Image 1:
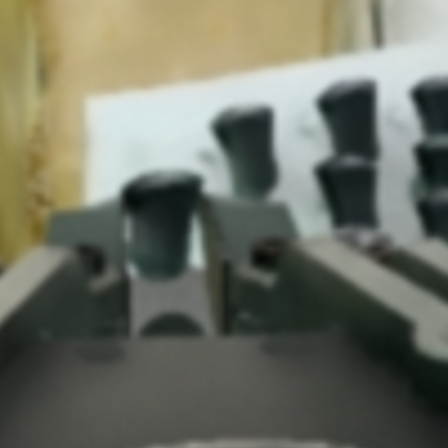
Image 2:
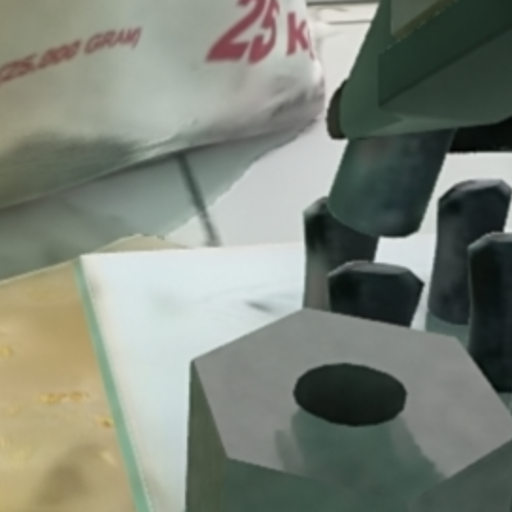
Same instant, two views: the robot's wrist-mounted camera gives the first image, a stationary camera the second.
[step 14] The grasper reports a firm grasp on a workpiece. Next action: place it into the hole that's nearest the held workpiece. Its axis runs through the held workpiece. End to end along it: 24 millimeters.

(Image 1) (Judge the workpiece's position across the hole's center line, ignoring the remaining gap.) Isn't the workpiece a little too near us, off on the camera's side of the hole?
No
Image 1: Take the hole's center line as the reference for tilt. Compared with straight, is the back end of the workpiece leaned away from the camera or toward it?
Toward the camera
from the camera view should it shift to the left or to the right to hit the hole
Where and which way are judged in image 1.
to the left
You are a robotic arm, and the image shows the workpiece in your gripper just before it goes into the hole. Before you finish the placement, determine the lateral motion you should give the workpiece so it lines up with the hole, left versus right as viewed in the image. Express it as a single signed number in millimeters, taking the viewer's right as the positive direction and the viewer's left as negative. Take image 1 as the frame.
-4.3 mm
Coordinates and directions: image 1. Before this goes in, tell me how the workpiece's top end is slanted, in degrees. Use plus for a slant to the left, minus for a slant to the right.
-12°
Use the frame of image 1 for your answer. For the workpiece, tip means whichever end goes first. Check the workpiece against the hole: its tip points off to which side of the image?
Left
